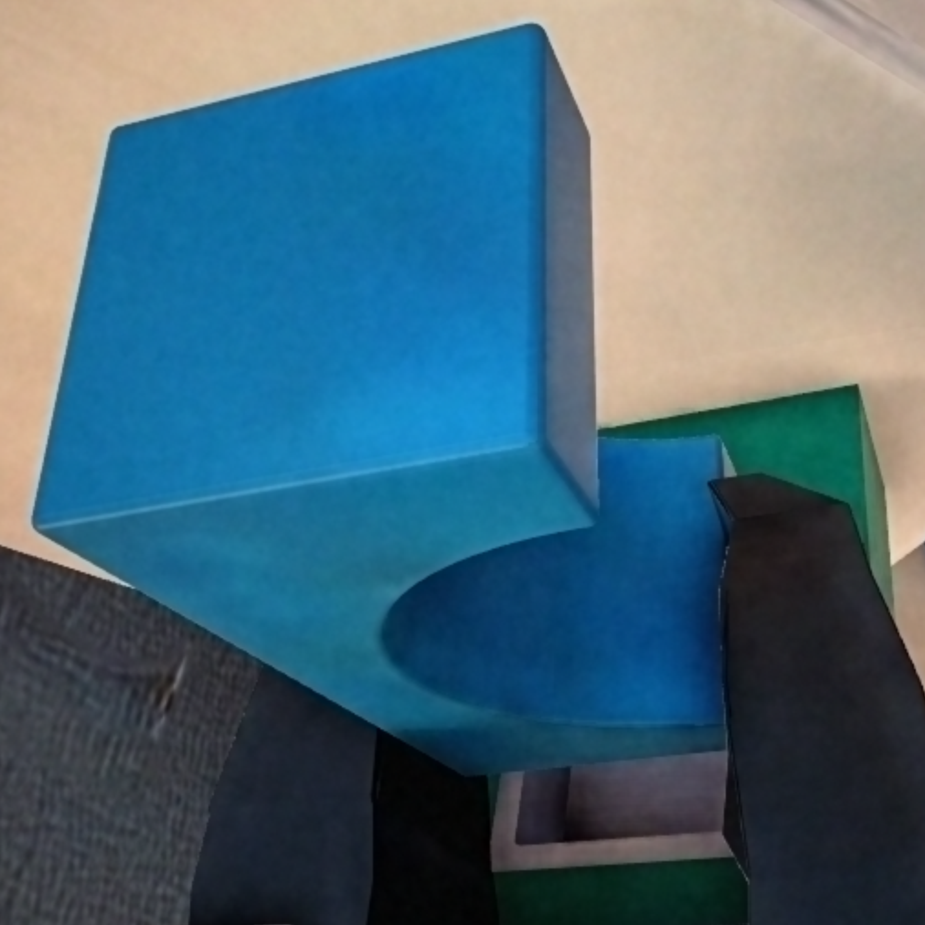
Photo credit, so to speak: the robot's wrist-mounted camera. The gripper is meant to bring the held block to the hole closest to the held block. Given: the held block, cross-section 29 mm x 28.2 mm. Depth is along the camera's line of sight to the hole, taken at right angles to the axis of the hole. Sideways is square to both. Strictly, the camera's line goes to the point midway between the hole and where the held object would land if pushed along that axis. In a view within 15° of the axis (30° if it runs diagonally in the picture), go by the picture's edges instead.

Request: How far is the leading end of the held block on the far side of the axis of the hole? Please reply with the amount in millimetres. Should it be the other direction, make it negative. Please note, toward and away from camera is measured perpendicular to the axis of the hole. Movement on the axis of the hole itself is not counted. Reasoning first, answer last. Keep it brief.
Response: Leading end at (603, 622), hole at (649, 717)
Gap along the axis ≈ 22.2 mm
Pushed straight in, it lands at (669, 729)
Its miss has a component of 21.2 px closer to the camera
Scale that way ≈ 7.44 px/mm
Offset = 21.2 / 7.44 = 2.8 mm
Answer: -2.8
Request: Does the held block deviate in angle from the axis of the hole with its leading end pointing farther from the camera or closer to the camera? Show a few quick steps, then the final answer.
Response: If it were straight, the held block would be seen about 39° from end-on
It's seen about 26° from end-on
Its tail end leans 39 - 26 = 13° closer to the camera, so its leading end points farther from the camera
Answer: farther
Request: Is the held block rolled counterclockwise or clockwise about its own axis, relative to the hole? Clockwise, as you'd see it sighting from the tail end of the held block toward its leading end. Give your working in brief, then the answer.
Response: Across its leading end, its midline runs from (467, 640) to (748, 604)
Matched to the hole, that would run from (467, 636) to (749, 608)
So it's rolled about 2° counterclockwise
Answer: counterclockwise
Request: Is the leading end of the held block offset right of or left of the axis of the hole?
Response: right
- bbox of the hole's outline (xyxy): [513, 596, 778, 846]
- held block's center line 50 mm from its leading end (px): (372, 354)
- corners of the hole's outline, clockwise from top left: (543, 626), (776, 596), (778, 827), (513, 846)
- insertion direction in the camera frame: [0.31, 0.60, 0.74]
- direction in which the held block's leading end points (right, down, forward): [0.27, 0.41, 0.87]
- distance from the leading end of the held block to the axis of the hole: 3.1 mm
